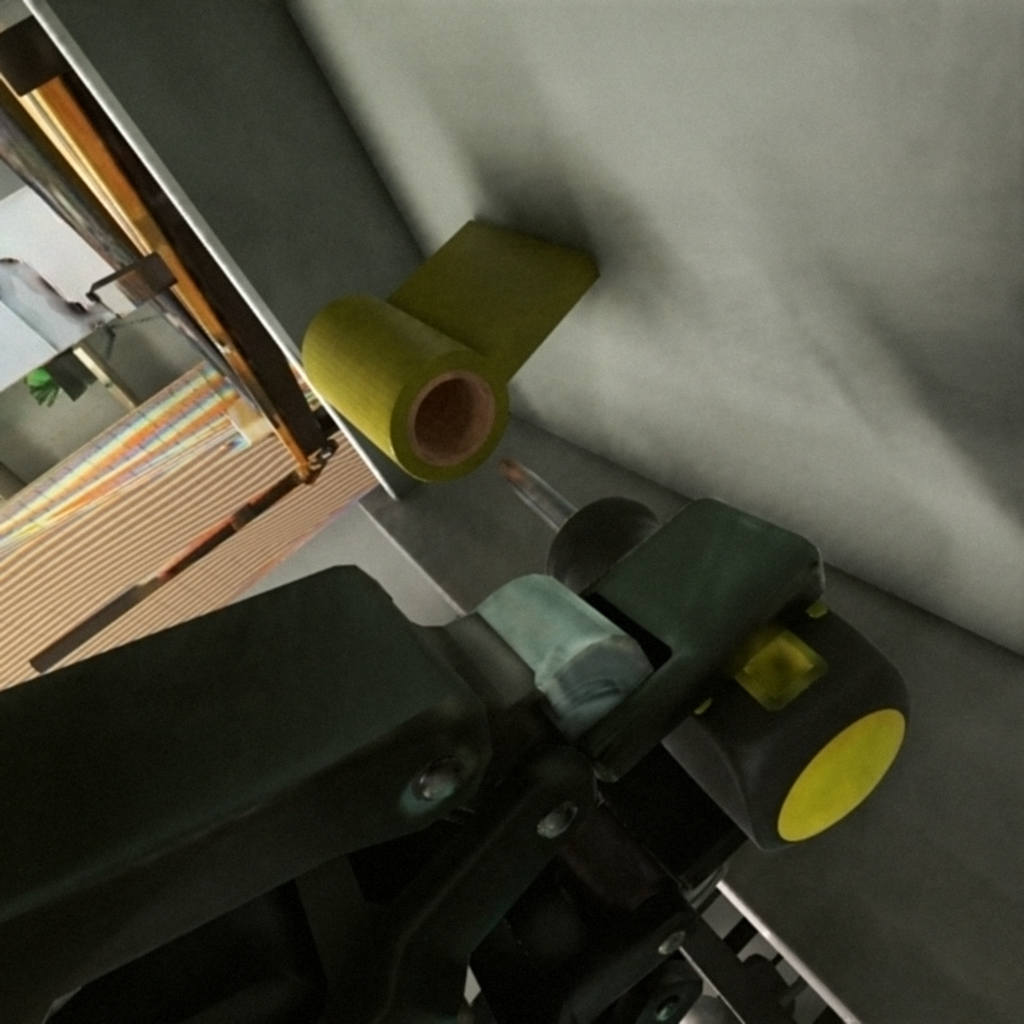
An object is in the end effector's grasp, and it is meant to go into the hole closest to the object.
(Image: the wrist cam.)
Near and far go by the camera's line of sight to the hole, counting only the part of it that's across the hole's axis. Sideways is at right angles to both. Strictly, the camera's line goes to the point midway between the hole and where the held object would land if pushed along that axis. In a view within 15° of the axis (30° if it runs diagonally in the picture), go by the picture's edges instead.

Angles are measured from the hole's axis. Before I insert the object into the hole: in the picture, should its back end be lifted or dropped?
Lifted
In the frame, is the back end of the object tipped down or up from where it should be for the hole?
down
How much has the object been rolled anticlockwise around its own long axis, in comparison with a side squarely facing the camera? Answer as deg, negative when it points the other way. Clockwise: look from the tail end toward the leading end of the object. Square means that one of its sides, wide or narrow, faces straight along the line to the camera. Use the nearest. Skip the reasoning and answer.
-4
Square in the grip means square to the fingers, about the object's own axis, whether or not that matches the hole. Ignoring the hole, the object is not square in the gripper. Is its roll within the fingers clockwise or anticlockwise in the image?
Anticlockwise
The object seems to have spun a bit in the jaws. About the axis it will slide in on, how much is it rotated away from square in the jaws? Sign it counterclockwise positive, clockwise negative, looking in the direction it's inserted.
10°
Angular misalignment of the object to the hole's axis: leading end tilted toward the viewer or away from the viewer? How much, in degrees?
5° away
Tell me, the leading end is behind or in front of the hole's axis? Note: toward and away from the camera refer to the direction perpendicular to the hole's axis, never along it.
behind
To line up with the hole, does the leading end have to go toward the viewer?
yes
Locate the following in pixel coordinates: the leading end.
(499, 460)
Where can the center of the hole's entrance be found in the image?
(452, 419)
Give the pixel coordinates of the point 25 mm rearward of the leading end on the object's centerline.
(553, 509)
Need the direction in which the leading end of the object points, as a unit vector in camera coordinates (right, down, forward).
[-0.45, -0.46, 0.76]
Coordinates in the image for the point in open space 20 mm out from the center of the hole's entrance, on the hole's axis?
(499, 453)
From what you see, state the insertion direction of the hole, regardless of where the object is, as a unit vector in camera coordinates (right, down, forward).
[-0.55, -0.44, 0.70]
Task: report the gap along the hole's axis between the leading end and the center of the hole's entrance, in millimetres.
8.4
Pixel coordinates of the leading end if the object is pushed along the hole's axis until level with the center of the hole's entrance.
(481, 446)
